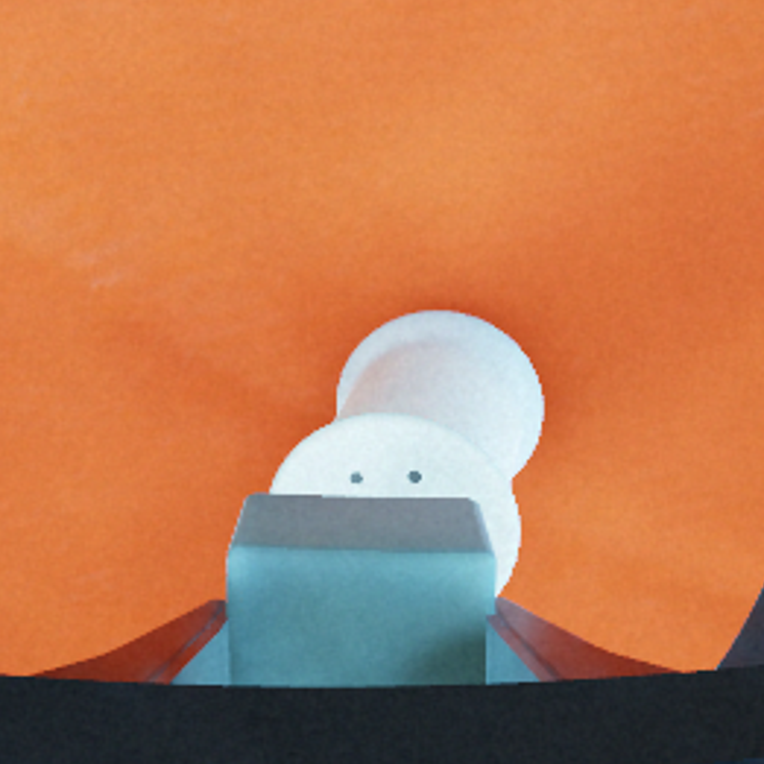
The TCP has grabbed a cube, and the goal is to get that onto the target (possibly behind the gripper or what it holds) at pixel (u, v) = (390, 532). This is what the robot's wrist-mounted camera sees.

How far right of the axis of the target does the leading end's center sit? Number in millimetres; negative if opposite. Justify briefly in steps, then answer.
Leading end at (359, 599), target at (390, 532)
Gap along the axis ≈ 20.2 mm
Pushed straight on, it lands at (388, 528)
Its miss has a component of 3.2 px left
Scale that way ≈ 8.77 px/mm
Offset = 3.2 / 8.77 = 0.4 mm
=> -0.4
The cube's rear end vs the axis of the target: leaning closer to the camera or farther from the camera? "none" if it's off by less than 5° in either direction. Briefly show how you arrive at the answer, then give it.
Leading end at (359, 599)
20 mm back along its center line: (359, 659)
If it were straight, that would be at (324, 684)
The difference has a component of 32.9 px closer to the camera
At about 9.2 px/mm, that's 32.9 / 9.2 = 3.6 mm
Its rear end leans asin(3.6 / 20) = 10° that way, so its leading end points farther from the camera
=> Closer
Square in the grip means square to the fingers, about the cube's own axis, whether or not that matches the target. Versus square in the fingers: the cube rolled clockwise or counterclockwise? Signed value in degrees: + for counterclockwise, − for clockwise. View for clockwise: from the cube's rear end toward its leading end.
-2
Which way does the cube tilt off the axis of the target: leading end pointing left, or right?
Left
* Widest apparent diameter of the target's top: 257 px
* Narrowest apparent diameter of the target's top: 226 px
